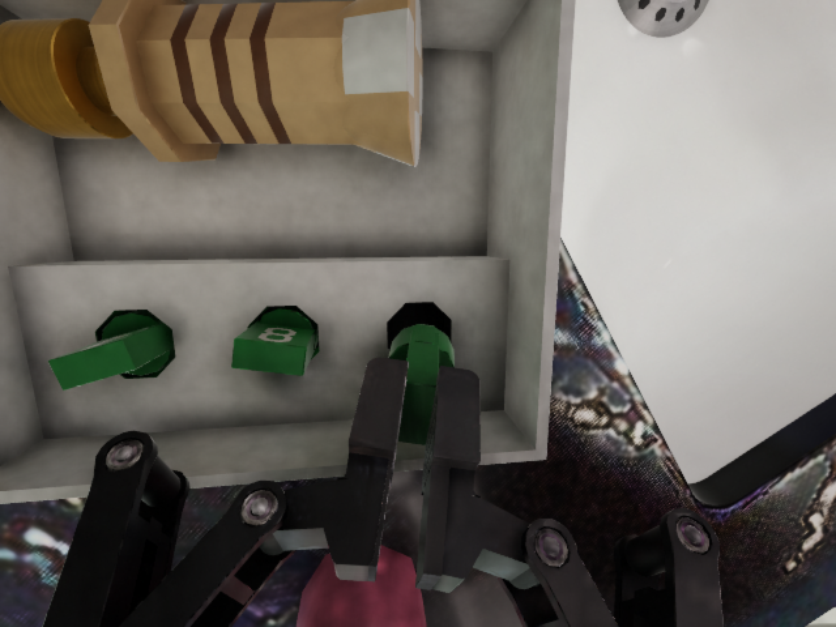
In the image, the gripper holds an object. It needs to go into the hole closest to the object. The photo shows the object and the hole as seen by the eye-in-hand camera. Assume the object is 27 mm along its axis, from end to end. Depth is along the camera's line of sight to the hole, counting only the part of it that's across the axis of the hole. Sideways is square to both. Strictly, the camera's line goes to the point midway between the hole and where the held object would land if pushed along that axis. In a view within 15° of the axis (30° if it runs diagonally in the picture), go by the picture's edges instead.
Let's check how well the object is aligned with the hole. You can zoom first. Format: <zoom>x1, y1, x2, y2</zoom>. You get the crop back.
<zoom>330, 250, 540, 460</zoom>
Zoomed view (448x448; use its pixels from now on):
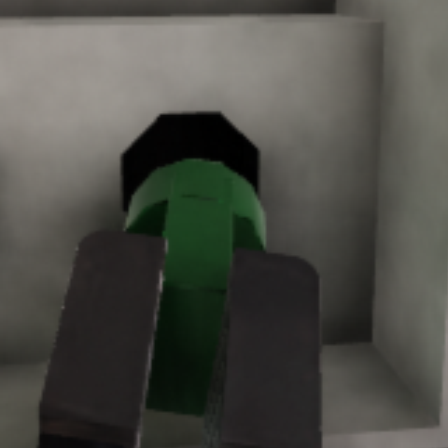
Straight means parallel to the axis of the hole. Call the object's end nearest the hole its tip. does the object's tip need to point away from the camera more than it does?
yes
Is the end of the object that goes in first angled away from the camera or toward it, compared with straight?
toward
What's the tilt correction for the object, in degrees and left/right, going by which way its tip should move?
16° left
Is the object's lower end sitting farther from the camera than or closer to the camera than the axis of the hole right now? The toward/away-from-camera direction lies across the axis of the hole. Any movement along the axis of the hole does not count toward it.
farther
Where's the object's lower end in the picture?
(197, 209)
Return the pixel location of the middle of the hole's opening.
(191, 181)
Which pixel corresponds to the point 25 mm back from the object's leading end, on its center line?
(184, 340)
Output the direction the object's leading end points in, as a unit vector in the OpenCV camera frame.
[0.06, -0.43, 0.90]
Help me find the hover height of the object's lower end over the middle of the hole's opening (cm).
0.4 cm
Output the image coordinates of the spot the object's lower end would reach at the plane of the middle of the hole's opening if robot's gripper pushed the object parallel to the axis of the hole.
(192, 200)
